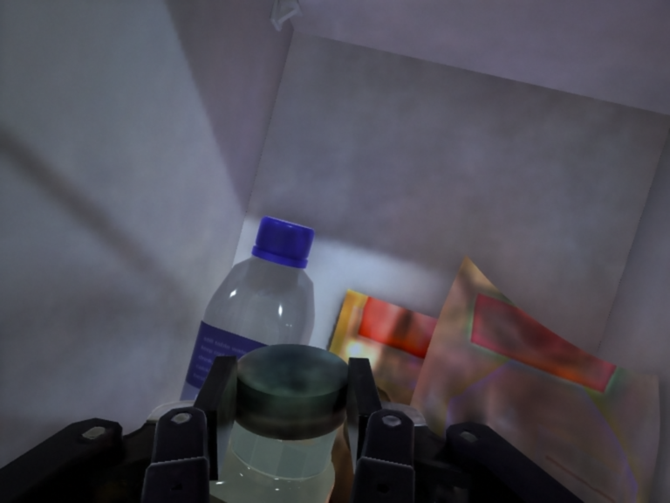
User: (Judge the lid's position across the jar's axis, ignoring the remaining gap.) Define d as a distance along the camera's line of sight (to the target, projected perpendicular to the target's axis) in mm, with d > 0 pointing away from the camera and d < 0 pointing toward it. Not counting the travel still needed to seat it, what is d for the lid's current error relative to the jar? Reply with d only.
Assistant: -2.3

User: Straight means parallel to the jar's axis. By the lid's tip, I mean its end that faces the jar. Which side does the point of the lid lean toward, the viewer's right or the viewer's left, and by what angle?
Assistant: The viewer's right, 10°

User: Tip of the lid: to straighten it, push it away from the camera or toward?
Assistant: Toward

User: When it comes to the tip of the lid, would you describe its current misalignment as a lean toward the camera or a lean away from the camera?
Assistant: Away
